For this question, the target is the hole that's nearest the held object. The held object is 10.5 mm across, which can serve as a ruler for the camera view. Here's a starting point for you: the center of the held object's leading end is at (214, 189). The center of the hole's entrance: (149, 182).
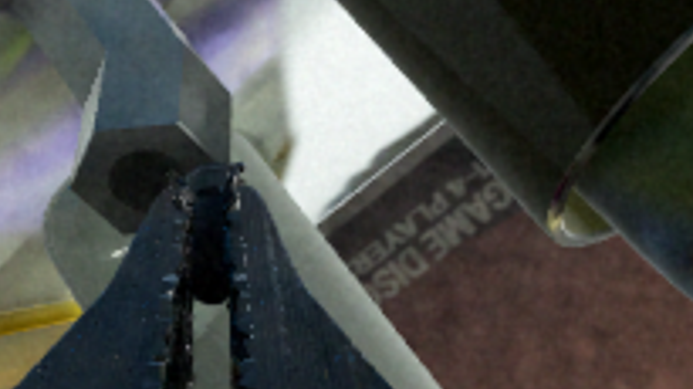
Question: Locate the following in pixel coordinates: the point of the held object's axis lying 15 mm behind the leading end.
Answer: (212, 238)

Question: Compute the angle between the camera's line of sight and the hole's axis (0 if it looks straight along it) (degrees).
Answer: 41

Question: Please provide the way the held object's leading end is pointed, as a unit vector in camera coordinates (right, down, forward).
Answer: [-0.03, -0.55, 0.84]

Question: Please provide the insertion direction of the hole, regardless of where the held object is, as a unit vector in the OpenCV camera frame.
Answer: [-0.02, -0.69, 0.73]

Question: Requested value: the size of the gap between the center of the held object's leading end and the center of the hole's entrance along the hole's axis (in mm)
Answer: 10

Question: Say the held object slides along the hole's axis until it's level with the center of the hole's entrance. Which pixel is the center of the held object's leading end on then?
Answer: (216, 151)

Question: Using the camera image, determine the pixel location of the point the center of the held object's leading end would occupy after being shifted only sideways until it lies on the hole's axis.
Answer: (145, 220)

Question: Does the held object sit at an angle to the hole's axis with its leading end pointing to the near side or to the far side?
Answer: far side

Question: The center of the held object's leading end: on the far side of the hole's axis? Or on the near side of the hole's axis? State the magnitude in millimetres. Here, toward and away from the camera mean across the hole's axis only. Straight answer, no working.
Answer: 8 mm to the near side
